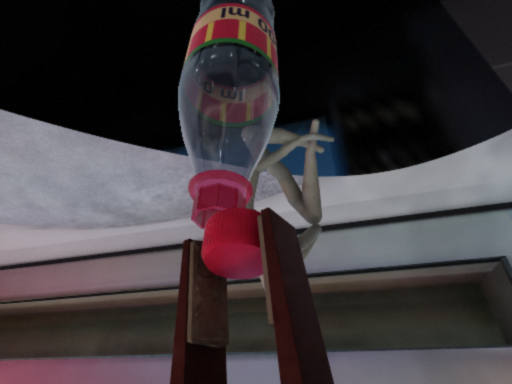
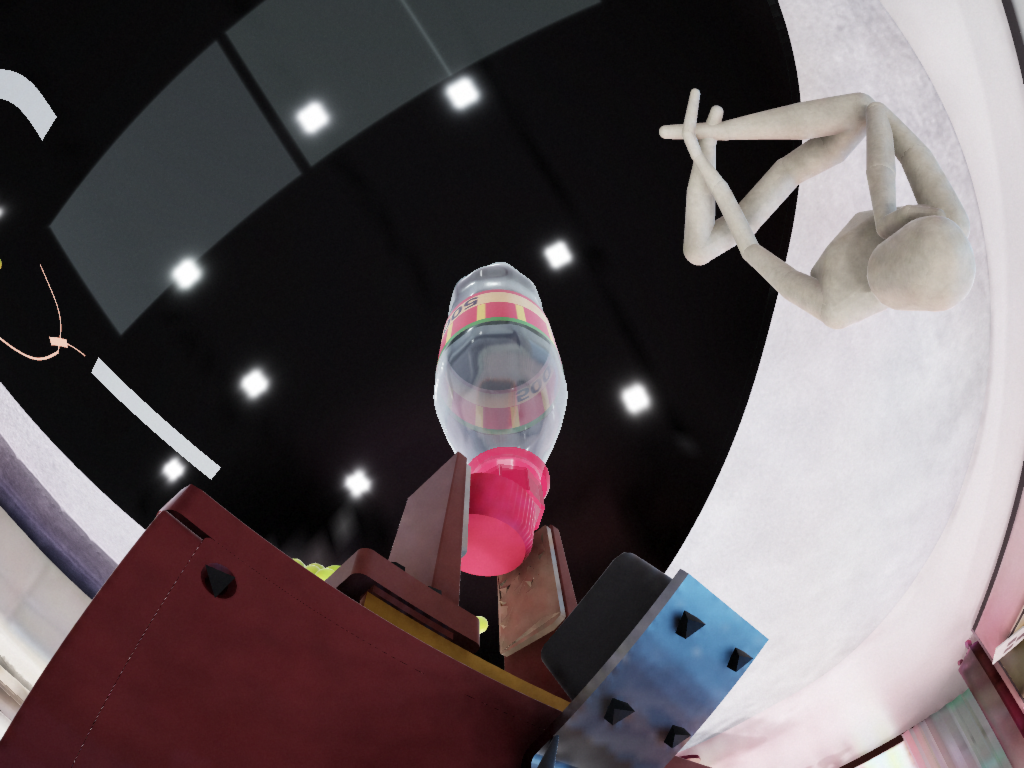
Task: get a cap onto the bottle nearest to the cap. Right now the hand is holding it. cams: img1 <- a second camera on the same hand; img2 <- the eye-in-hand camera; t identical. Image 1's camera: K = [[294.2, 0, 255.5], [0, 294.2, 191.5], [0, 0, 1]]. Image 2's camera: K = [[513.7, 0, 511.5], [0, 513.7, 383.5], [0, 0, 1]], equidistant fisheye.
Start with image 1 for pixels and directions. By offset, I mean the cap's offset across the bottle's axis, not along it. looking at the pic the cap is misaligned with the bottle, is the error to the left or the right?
to the right
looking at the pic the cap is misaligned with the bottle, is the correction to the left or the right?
to the left
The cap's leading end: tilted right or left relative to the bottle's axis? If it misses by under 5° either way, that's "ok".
ok
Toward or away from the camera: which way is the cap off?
Toward the camera
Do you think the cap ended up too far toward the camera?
Yes
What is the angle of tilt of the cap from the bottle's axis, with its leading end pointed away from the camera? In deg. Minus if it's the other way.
+10
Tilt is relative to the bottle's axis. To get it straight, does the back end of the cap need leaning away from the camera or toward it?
Away from the camera
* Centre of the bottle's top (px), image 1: (218, 220)
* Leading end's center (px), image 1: (240, 230)
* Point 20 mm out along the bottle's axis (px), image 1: (214, 261)
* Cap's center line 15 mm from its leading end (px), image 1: (238, 260)
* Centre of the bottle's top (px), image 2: (508, 514)
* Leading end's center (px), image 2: (487, 509)
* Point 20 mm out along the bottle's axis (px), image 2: (510, 558)
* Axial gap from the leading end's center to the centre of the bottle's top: 8 mm
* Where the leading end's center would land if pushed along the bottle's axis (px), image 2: (487, 494)
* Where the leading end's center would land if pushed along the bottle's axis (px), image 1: (240, 215)
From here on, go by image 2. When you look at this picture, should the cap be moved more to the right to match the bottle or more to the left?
right
